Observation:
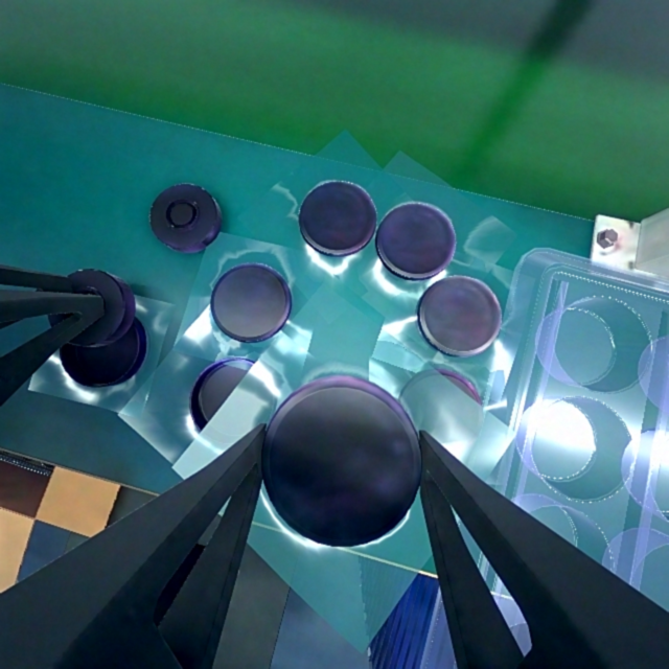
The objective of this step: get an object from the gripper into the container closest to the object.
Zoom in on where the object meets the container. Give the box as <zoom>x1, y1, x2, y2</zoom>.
<zoom>0, 190, 270, 460</zoom>
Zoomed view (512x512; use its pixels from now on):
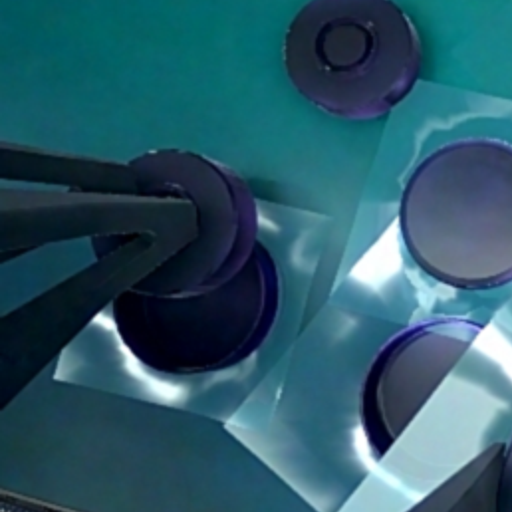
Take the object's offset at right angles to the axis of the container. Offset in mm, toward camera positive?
2 mm
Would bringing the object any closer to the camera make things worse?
Yes
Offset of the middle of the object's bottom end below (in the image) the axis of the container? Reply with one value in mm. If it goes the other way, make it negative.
-27
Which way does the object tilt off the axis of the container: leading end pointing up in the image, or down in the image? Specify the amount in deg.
1 deg up
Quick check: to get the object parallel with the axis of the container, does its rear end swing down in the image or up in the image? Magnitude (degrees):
1 deg up
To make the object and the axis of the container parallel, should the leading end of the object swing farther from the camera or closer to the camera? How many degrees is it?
0 deg
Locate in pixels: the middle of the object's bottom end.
(192, 226)
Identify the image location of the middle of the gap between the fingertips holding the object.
(163, 199)
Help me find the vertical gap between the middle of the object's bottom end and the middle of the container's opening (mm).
7
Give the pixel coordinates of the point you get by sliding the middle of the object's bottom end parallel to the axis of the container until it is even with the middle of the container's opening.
(208, 230)
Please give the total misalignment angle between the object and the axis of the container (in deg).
1
